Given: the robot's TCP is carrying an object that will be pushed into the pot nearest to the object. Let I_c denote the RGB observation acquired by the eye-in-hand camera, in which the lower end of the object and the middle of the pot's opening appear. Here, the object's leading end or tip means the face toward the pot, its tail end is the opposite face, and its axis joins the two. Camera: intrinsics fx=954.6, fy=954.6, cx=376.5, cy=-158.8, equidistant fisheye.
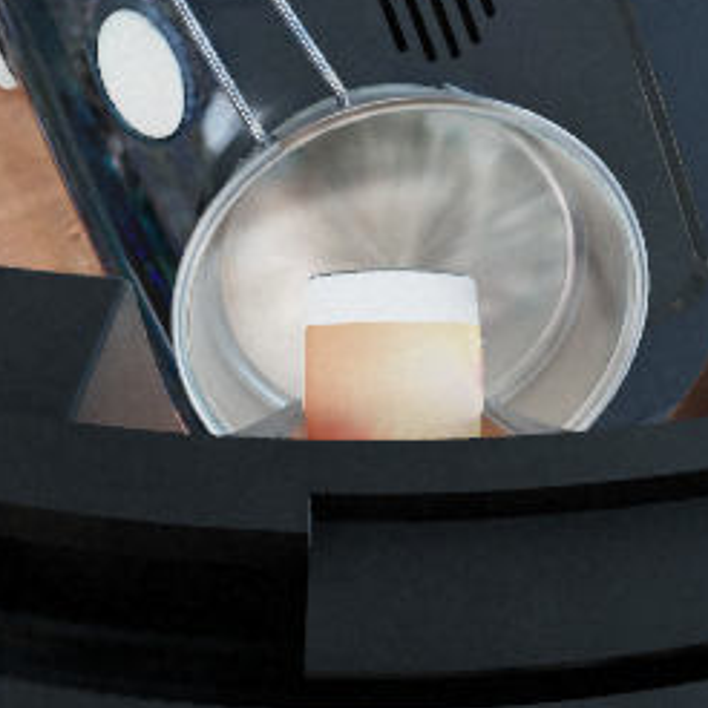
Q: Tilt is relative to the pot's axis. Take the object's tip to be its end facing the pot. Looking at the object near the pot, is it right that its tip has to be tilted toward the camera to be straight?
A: No

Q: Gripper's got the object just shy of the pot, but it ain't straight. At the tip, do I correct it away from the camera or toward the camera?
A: Away

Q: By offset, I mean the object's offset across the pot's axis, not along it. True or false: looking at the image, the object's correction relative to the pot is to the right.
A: True

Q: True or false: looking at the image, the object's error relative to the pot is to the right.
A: False

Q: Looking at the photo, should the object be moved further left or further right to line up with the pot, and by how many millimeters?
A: Further right, 10.2 mm

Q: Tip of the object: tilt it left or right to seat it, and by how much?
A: Left by 10.0°
